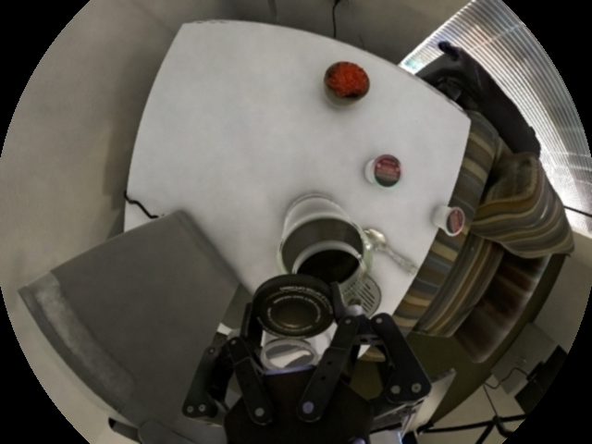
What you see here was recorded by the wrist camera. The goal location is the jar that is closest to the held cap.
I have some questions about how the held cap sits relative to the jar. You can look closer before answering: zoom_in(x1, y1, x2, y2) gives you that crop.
zoom_in(180, 190, 390, 400)
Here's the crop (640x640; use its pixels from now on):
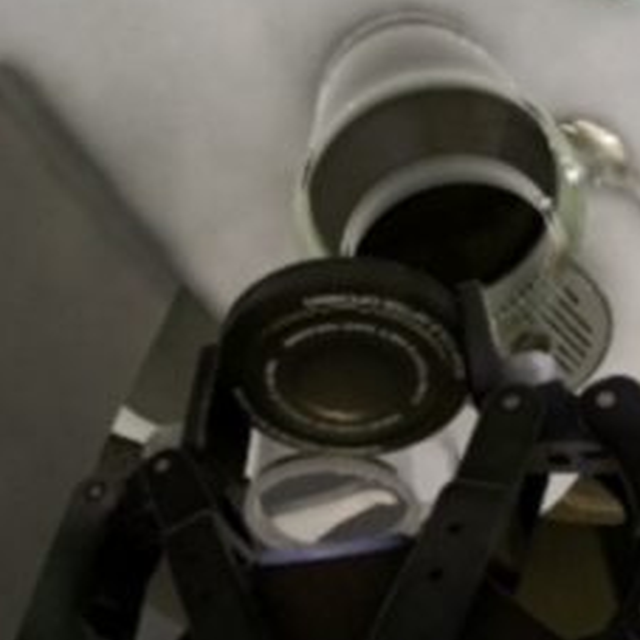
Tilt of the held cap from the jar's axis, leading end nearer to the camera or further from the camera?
Nearer
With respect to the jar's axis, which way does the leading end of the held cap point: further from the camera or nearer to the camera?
Nearer
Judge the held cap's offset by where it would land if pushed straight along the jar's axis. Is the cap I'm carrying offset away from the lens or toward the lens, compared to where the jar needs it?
It's offset away from the lens.
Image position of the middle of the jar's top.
(457,282)
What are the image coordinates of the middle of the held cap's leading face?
(347,357)
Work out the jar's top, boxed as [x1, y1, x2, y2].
[339, 172, 570, 372]
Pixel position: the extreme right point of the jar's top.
(571,266)
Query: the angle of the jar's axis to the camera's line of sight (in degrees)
32 degrees
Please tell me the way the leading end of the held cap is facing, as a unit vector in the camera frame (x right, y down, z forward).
[0.01, -0.36, 0.93]
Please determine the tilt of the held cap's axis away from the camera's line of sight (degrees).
44 degrees
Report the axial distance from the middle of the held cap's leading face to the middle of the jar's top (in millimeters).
4.4 mm
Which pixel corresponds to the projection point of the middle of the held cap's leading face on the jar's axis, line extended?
(459,291)
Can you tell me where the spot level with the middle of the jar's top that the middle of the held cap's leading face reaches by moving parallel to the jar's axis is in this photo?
(347,347)
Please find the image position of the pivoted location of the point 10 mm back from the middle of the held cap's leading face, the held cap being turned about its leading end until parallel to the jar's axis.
(346,381)
